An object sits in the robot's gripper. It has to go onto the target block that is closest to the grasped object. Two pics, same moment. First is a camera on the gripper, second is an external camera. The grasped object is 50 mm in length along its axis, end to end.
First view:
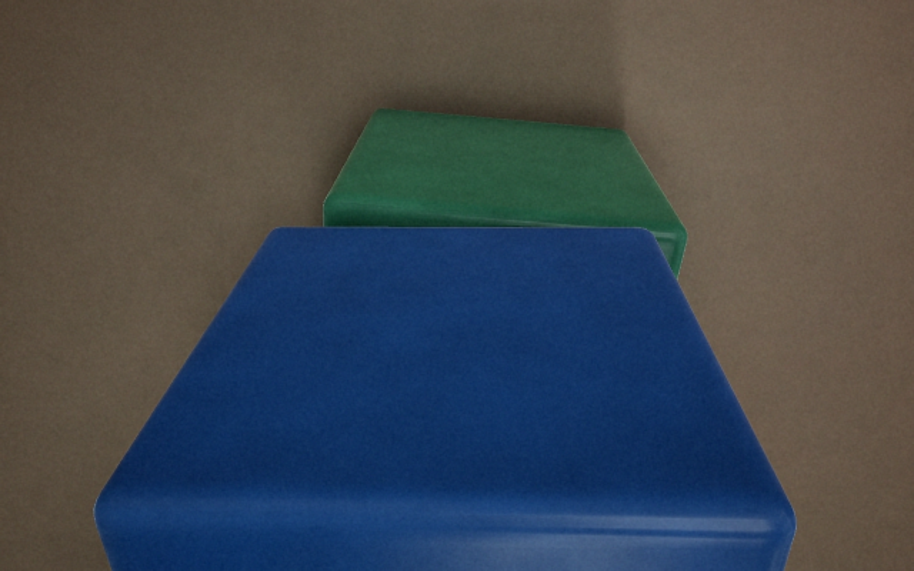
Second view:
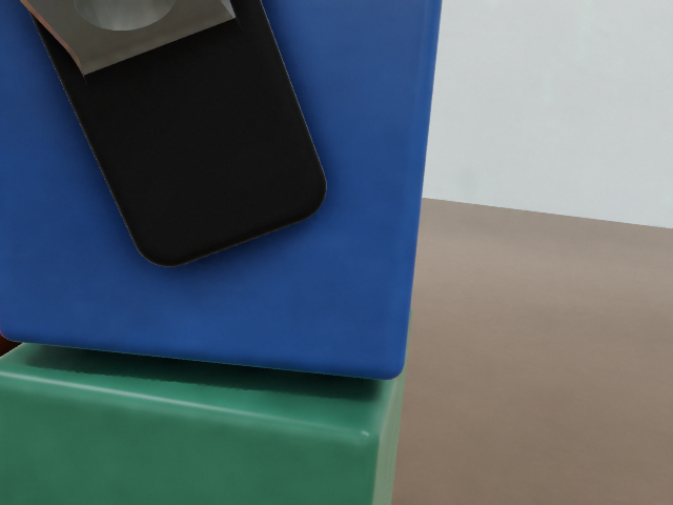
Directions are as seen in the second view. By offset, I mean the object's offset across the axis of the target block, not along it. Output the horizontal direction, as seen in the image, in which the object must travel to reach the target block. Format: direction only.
left
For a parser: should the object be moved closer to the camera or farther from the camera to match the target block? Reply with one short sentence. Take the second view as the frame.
It should be moved closer to the camera.
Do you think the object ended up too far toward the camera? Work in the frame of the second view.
No
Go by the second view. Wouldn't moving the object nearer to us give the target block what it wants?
Yes
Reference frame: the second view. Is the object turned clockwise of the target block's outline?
No.
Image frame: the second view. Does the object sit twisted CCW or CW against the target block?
It sits twisted 5.1° CCW.
